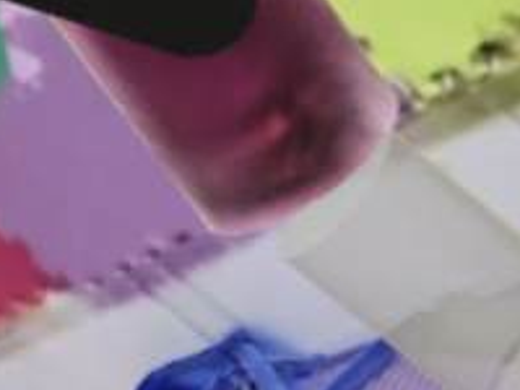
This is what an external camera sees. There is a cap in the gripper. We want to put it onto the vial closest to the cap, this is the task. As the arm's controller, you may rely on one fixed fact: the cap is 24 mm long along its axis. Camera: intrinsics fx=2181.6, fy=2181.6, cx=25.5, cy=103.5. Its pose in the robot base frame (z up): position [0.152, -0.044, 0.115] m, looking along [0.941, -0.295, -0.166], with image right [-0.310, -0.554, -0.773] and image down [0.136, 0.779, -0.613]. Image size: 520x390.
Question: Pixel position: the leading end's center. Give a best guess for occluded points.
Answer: (301, 162)

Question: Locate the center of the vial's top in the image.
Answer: (333, 191)

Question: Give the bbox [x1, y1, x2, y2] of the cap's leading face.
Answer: [207, 89, 398, 237]

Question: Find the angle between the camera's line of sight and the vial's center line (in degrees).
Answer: 73

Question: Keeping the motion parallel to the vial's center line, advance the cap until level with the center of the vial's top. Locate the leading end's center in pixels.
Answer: (333, 188)

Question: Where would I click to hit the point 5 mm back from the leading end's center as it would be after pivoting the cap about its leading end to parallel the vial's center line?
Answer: (250, 120)

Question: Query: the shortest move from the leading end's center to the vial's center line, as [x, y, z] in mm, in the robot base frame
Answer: [-0.2, 0.3, 0.0]

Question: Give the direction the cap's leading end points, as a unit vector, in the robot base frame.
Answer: [0.16, 0.20, -0.97]

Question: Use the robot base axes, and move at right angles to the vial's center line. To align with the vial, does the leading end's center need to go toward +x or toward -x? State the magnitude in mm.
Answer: 0.2 mm -x

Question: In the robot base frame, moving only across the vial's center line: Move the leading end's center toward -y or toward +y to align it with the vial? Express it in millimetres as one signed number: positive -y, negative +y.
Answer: -0.3

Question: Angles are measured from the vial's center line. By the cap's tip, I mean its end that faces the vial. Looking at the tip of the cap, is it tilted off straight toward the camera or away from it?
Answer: Away

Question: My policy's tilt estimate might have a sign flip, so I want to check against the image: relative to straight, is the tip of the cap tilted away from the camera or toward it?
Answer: The tip is tilted away from the camera.

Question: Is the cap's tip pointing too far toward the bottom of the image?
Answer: Yes

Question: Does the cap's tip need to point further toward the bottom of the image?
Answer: No
